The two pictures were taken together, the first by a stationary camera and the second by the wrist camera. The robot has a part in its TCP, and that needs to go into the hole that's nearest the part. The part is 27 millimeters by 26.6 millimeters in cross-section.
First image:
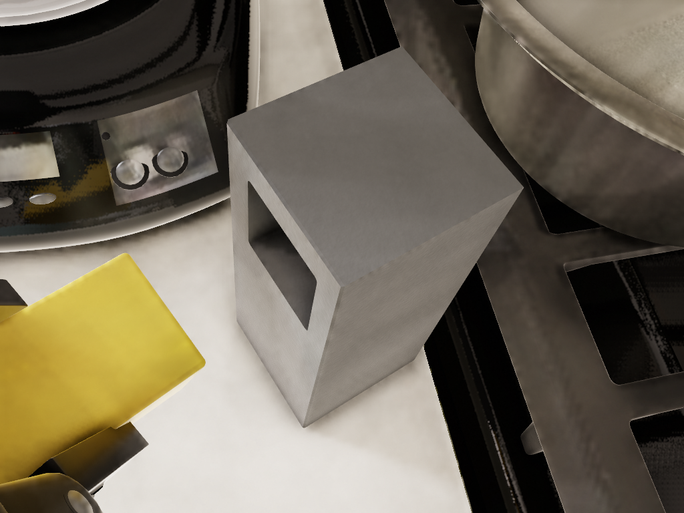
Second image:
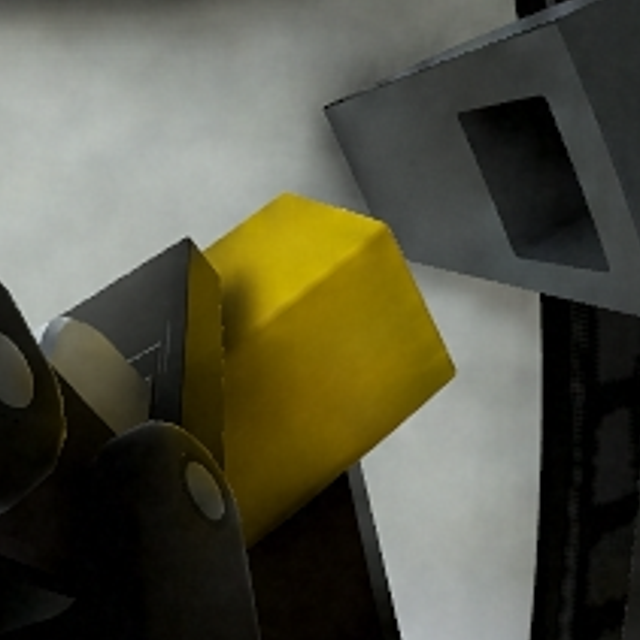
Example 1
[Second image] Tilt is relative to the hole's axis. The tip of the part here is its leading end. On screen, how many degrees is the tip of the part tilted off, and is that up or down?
11°, up
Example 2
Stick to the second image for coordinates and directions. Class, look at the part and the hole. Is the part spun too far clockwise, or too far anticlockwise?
clockwise
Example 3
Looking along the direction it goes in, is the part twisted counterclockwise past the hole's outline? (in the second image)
No.
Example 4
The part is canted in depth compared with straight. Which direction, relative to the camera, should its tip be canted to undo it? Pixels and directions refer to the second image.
Toward the camera
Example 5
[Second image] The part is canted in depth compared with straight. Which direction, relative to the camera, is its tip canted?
Away from the camera
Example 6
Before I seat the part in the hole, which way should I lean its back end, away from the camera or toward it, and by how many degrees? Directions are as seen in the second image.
Away from the camera, by 5 degrees.
